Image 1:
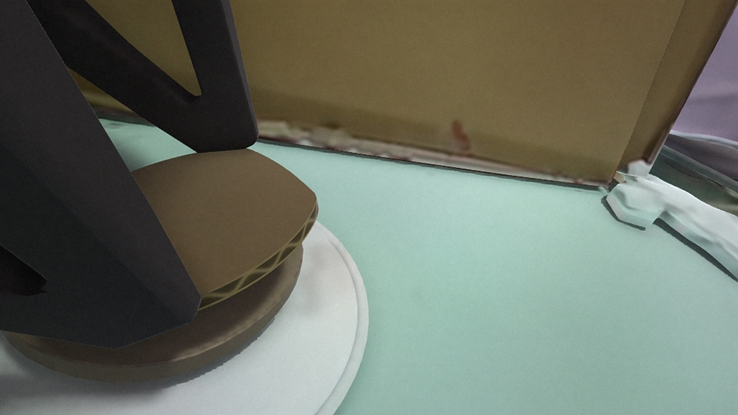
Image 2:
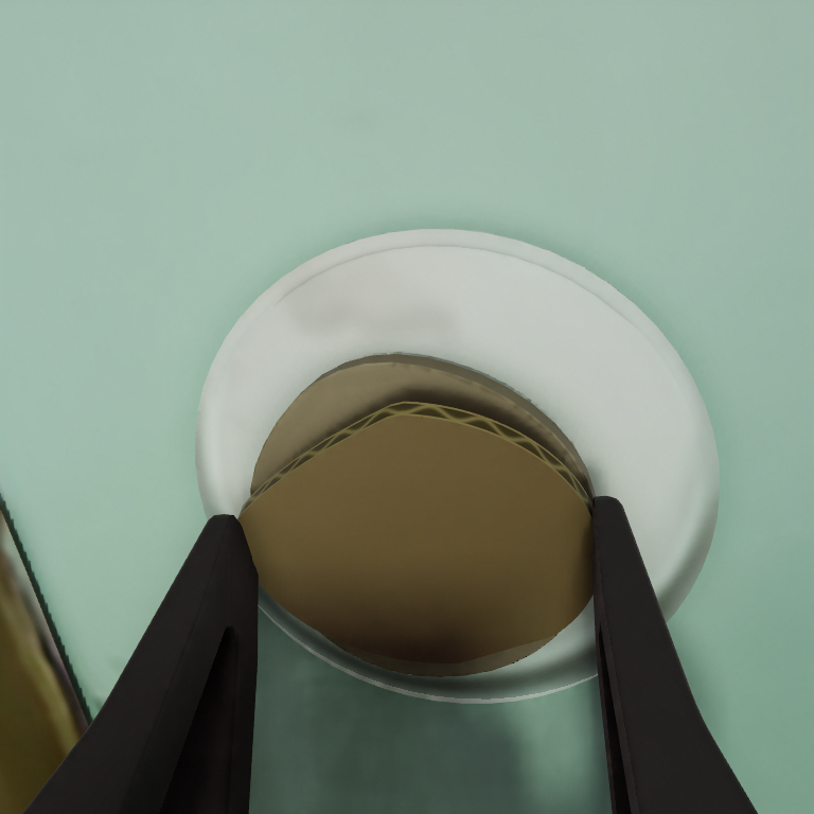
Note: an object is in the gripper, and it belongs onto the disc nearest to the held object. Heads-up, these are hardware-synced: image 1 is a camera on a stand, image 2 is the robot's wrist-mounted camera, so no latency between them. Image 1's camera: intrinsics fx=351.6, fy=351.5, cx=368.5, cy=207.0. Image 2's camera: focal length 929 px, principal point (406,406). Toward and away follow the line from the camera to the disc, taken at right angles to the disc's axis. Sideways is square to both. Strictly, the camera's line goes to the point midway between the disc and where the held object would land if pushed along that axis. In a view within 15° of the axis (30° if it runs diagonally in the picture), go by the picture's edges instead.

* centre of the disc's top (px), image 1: (175,247)
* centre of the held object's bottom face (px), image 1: (188,218)
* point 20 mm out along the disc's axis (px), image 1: (172,168)
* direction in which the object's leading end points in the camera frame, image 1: [0.08, 0.82, 0.57]
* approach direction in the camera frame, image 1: [-0.27, 0.81, 0.53]
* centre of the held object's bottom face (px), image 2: (417,540)
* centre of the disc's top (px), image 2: (420,528)
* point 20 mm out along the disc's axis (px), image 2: (396,594)
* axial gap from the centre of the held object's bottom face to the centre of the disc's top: 10.0 mm
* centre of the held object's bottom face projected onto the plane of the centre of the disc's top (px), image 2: (428,509)
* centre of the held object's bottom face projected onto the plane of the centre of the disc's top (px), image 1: (188,254)

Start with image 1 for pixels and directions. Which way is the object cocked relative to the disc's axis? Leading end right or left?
right

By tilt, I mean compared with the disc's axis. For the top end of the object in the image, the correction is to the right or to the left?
right

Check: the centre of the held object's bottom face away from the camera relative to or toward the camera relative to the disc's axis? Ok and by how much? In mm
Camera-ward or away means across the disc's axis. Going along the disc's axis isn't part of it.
2.5 mm toward

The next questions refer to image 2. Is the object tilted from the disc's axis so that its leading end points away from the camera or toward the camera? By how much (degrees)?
19° toward

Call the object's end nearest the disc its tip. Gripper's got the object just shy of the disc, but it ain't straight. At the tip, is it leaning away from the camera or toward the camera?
Toward
